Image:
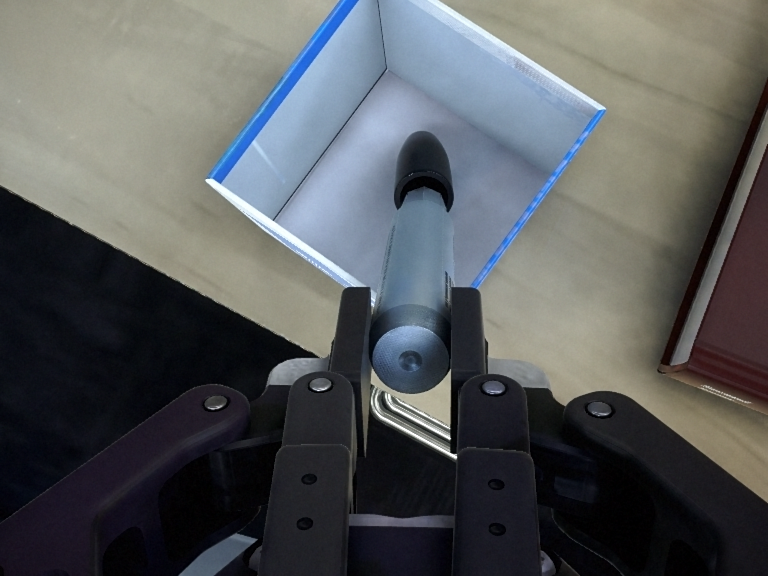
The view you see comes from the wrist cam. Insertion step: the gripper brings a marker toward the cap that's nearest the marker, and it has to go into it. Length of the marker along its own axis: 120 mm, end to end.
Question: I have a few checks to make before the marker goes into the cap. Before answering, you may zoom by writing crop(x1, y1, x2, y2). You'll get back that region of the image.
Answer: crop(320, 150, 510, 340)
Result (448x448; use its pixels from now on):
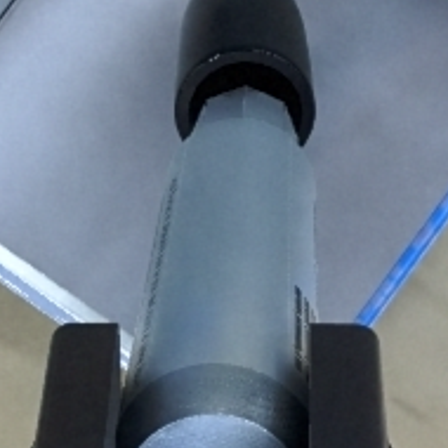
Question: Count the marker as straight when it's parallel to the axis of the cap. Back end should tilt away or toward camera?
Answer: away
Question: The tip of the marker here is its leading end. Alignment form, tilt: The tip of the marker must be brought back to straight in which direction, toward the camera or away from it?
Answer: The tip must be brought back 10° toward the camera.
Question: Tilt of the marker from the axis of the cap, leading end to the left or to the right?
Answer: right
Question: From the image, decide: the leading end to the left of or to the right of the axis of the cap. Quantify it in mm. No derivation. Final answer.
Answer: left, 0.3 mm
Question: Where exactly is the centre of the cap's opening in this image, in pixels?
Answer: x=245, y=114
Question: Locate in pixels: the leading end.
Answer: x=244, y=137
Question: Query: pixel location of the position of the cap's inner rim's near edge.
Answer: x=243, y=61
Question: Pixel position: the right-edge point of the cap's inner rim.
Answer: x=302, y=111
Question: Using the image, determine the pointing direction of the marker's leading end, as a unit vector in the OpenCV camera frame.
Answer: [0.07, -0.39, 0.92]
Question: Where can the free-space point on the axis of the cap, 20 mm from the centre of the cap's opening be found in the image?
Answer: x=247, y=174
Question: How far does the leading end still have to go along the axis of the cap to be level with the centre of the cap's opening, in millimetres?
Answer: 8.5 mm
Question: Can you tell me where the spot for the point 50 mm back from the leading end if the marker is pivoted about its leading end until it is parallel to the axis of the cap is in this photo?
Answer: x=250, y=311
